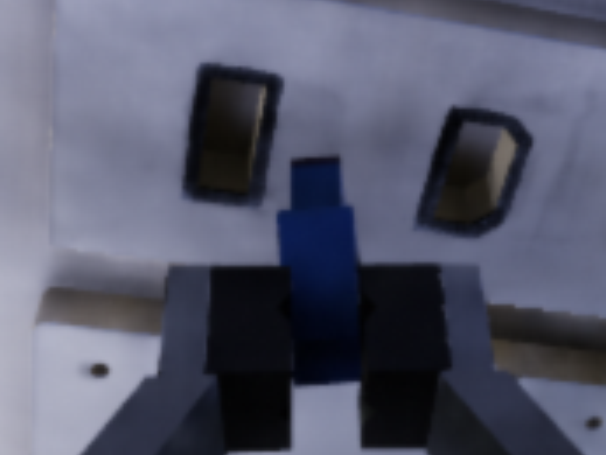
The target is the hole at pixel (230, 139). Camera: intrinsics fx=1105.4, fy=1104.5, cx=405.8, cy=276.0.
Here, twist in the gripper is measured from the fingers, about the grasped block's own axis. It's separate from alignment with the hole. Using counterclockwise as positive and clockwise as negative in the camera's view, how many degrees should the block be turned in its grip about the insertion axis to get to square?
-7°
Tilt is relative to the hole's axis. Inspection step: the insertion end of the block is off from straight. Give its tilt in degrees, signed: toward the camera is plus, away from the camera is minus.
9°
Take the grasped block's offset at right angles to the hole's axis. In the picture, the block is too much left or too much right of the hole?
Too much right
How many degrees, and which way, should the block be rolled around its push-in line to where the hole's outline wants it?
16° clockwise.
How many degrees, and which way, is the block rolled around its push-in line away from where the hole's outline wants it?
16° counterclockwise.
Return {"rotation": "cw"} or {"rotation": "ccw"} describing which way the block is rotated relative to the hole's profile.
{"rotation": "ccw"}
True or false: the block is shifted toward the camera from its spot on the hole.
False
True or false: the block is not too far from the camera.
False
